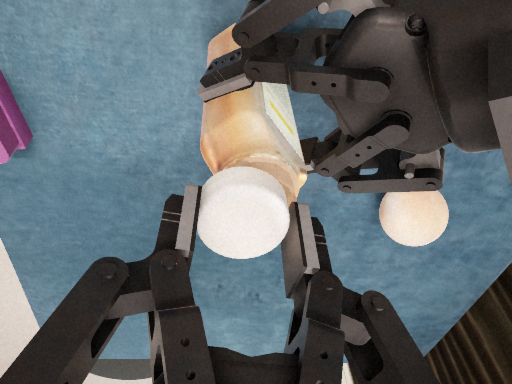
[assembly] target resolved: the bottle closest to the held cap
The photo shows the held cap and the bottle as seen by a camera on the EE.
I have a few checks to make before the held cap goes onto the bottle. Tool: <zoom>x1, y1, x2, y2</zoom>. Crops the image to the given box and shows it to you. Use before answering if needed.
<zoom>140, 90, 330, 280</zoom>
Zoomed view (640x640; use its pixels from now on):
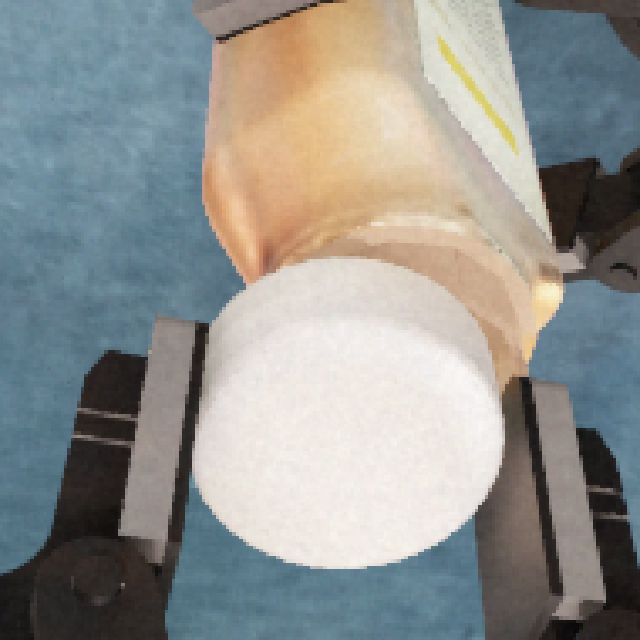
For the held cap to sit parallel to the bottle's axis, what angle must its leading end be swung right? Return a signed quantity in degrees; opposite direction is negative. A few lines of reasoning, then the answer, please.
Leading end at (344, 384)
10 mm back along its center line: (346, 429)
If it were straight, that would be at (345, 437)
The difference has a component of 1.7 px right
At about 7.67 px/mm, that's 1.7 / 7.67 = 0.2 mm
Its rear end leans asin(0.2 / 10) = 1° that way, so its leading end points left
Answer: 1
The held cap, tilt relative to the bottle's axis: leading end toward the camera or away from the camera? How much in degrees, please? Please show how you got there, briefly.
If it were straight, the held cap would be seen about 44° from end-on
It's seen about 36° from end-on
Its rear end leans 44 - 36 = 8° toward the camera, so its leading end points away from the camera
Answer: 8 degrees away
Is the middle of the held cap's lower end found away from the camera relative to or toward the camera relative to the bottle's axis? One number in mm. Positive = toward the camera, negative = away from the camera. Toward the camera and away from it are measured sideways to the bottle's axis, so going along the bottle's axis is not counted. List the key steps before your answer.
Leading end at (344, 384), bottle at (403, 383)
Gap along the axis ≈ 4.9 mm
Pushed straight on, it lands at (343, 359)
Its miss has a component of 27.4 px toward the camera
Scale that way ≈ 5.15 px/mm
Offset = 27.4 / 5.15 = 5.3 mm
Answer: 5.3
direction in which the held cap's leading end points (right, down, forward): [-0.07, -0.56, 0.82]
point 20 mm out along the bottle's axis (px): (411, 490)
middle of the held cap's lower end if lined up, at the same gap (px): (405, 408)
